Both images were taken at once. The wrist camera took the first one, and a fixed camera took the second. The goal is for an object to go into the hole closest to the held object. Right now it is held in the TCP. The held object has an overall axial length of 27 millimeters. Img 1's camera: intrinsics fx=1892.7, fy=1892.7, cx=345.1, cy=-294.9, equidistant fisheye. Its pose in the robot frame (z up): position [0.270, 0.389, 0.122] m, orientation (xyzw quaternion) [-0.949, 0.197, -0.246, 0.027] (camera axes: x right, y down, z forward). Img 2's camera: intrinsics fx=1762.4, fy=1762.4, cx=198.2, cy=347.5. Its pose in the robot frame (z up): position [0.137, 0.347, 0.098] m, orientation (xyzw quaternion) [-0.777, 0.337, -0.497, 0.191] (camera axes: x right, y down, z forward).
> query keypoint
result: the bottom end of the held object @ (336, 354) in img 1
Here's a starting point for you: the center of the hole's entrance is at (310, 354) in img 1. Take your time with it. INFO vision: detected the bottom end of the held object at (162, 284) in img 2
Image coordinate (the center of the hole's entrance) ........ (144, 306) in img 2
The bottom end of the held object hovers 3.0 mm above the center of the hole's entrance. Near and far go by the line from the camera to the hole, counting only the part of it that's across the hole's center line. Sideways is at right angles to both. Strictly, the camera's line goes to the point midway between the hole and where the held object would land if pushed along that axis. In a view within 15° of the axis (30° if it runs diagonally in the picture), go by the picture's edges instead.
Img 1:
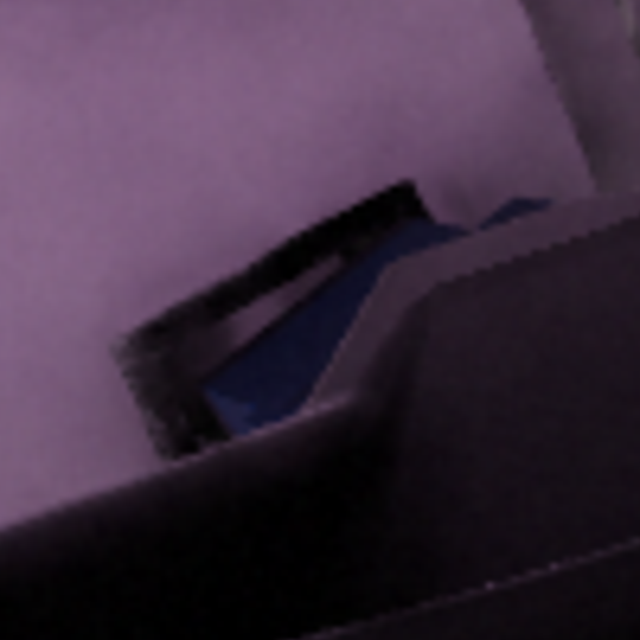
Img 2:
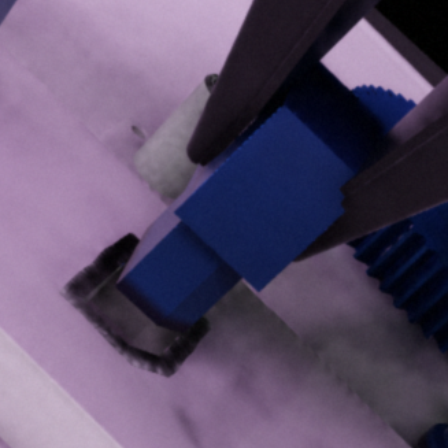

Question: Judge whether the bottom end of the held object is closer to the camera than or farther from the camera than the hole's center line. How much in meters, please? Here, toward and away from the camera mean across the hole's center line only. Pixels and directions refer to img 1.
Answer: 0.000 m

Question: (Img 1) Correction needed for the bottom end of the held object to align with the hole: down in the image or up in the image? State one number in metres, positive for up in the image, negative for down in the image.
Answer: -0.001

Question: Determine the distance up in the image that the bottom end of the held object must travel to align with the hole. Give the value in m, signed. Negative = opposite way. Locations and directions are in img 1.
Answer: -0.001

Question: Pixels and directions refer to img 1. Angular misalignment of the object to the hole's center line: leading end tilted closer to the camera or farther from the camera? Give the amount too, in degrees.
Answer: Closer, 2.4°

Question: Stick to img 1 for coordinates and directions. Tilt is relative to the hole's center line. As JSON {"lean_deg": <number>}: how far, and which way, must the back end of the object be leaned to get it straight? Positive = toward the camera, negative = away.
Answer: {"lean_deg": 2.4}
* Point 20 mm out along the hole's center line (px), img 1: (475, 410)
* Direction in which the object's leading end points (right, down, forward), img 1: [-0.49, 0.14, 0.86]
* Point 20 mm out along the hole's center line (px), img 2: (267, 180)
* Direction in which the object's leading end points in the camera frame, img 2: [-0.67, 0.62, 0.40]
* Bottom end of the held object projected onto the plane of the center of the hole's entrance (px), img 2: (144, 302)
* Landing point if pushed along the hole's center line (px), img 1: (315, 347)
